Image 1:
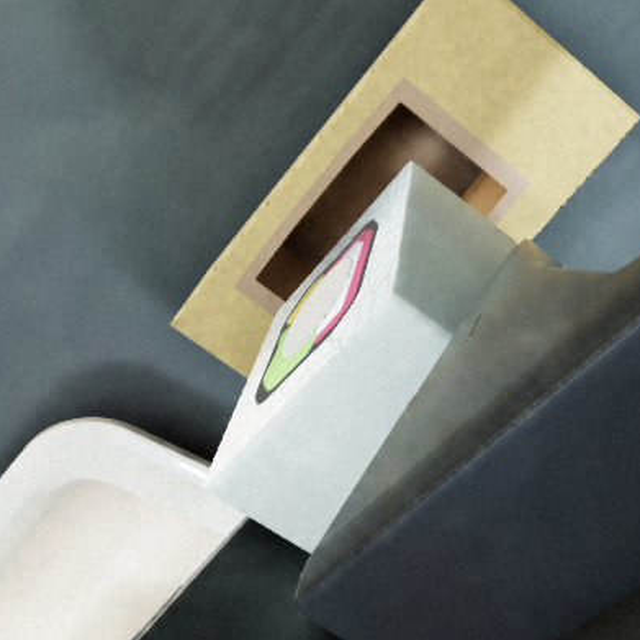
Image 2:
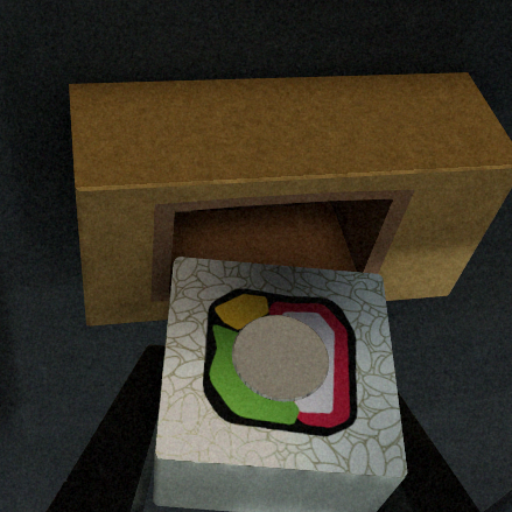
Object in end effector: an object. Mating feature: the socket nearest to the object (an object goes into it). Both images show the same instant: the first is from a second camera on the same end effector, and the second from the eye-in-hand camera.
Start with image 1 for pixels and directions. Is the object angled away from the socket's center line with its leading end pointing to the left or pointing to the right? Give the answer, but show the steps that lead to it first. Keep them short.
Leading end at (391, 277)
30 mm back along its center line: (369, 406)
If it were straight, that would be at (394, 368)
The difference has a component of 25.0 px to the left
At about 8.1 px/mm, that's 25.0 / 8.1 = 3.1 mm
Its back end leans asin(3.1 / 30) = 6° that way, so its leading end points to the right
So: Right
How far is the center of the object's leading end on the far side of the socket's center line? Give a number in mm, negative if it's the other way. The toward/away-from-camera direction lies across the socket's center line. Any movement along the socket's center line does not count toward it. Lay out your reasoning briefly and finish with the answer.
Image 1: leading end at (391, 277), socket at (380, 235)
Image 2: leading end at (270, 298), socket at (276, 248)
Let g be the gap along the axis, d the offset away from image 1's camera, and s the offset to the right in image 1
s ≈ 1.8 mm
In image 1 it looks 6.9 mm out along the axis: 0.31 g + 0.95 d - 0.02 s = 6.9
In image 2 it looks 8.8 mm out along the axis: 0.79 g + 0.21 d + 0.57 s = 8.8
Solving: g = 8.7 mm, d = 4.5 mm
So: 4.5
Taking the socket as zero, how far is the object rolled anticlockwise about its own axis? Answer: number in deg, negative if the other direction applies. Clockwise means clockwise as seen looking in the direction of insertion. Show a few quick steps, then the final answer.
Across its leading end, its midline runs from (339, 240) to (440, 313)
Matched to the socket, that would run from (340, 239) to (440, 313)
So it's rolled about 1° anticlockwise
So: 1
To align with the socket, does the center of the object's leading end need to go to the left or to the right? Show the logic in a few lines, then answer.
Leading end at (391, 277), socket at (380, 235)
Gap along the axis ≈ 8.5 mm
Pushed straight in, it lands at (390, 259)
Its miss has a component of 10.3 px to the right
Scale that way ≈ 5.63 px/mm
Offset = 10.3 / 5.63 = 1.8 mm
So: Left
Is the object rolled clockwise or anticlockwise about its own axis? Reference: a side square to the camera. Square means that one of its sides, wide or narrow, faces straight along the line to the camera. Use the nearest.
Clockwise
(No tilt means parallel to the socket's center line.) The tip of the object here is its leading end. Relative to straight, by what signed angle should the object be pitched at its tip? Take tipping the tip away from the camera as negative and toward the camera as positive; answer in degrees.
-11°
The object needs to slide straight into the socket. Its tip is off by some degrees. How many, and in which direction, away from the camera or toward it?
11 degrees, toward the camera.
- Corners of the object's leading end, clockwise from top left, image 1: (412, 158), (516, 238), (373, 378), (276, 312)
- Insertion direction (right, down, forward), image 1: [-0.03, -0.23, 0.97]
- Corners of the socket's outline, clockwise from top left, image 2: (174, 210), (394, 197), (359, 280), (168, 295)
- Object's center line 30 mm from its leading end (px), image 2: (271, 448)
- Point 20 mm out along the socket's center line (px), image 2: (300, 335)
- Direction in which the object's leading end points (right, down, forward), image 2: [0.05, -0.79, 0.61]
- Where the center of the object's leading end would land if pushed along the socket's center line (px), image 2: (261, 263)
